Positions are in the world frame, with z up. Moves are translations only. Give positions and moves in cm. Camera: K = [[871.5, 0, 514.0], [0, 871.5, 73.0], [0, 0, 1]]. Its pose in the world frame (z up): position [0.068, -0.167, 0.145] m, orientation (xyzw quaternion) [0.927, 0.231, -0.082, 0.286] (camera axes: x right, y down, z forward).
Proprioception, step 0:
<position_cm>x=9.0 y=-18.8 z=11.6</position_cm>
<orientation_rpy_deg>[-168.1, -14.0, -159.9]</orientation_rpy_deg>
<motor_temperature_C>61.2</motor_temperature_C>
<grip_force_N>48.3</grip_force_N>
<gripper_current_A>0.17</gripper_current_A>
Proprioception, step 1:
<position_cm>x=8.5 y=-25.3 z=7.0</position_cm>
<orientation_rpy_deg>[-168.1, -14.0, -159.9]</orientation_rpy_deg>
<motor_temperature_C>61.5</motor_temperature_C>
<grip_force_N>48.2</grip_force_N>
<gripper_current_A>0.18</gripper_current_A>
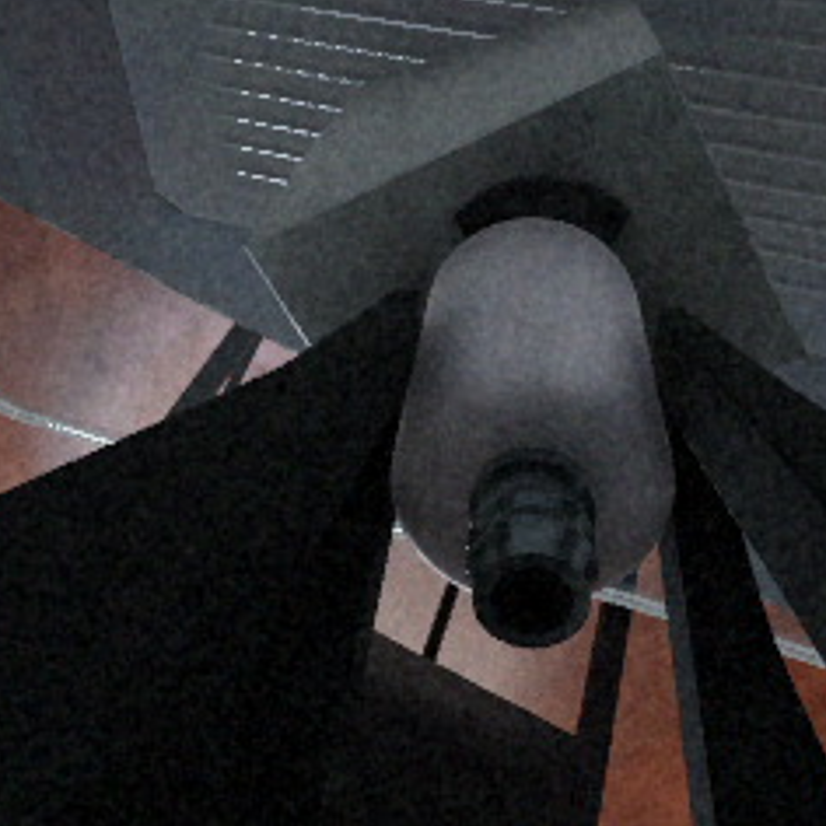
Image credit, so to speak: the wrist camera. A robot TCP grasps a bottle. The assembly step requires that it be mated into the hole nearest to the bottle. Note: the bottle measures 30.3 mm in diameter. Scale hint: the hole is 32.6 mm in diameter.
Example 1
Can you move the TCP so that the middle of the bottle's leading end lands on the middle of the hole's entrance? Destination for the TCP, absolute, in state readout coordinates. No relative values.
x=8.4 y=-24.9 z=6.7

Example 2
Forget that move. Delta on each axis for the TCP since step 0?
x=-0.5 y=-6.5 z=-4.6
